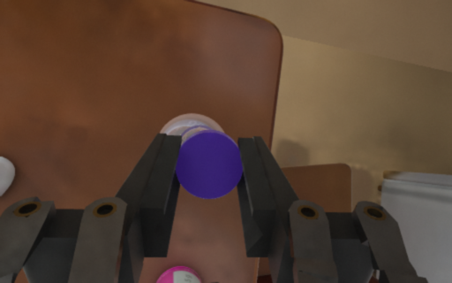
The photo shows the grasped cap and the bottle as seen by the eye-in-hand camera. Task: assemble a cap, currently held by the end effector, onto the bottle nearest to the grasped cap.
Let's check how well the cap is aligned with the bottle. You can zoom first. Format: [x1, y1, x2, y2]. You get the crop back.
[160, 70, 290, 200]
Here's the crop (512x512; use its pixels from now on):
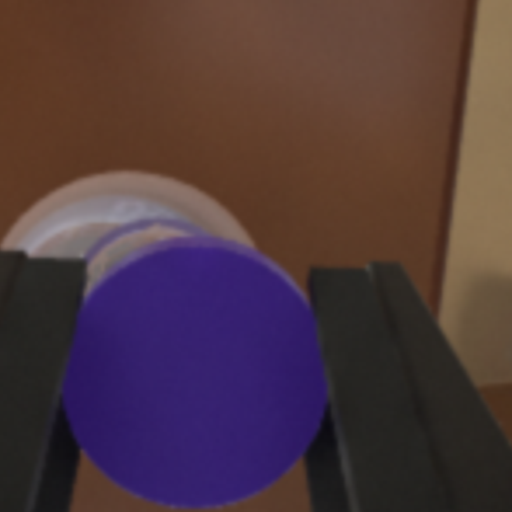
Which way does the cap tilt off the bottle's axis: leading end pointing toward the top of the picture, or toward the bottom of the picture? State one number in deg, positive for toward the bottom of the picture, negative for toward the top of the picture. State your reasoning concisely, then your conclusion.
Leading end at (196, 362)
10 mm back along its center line: (196, 378)
If it were straight, that would be at (208, 364)
The difference has a component of 13.5 px toward the bottom of the picture
At about 8.43 px/mm, that's 13.5 / 8.43 = 1.6 mm
Its back end leans asin(1.6 / 10) = 9° that way, so its leading end points toward the top of the picture
=> -9
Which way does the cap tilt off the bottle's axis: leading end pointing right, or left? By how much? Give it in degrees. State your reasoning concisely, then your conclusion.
Leading end at (196, 362)
10 mm back along its center line: (196, 378)
If it were straight, that would be at (208, 364)
The difference has a component of 12.2 px left
At about 8.32 px/mm, that's 12.2 / 8.32 = 1.5 mm
Its back end leans asin(1.5 / 10) = 9° that way, so its leading end points right
=> 9° right
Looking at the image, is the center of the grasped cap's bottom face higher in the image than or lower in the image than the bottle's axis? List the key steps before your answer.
Leading end at (196, 362), bottle at (165, 307)
Gap along the axis ≈ 34.1 mm
Pushed straight on, it lands at (164, 355)
Its miss has a component of 48.3 px toward the bottom of the picture
Scale that way ≈ 6.2 px/mm
Offset = 48.3 / 6.2 = 7.8 mm
=> lower
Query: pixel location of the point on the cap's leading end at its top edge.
(196, 235)
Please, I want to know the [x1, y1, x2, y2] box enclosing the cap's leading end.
[67, 235, 322, 485]
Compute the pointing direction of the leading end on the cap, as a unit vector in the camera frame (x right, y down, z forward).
[-0.06, -0.11, 0.99]
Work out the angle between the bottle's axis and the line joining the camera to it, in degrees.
7
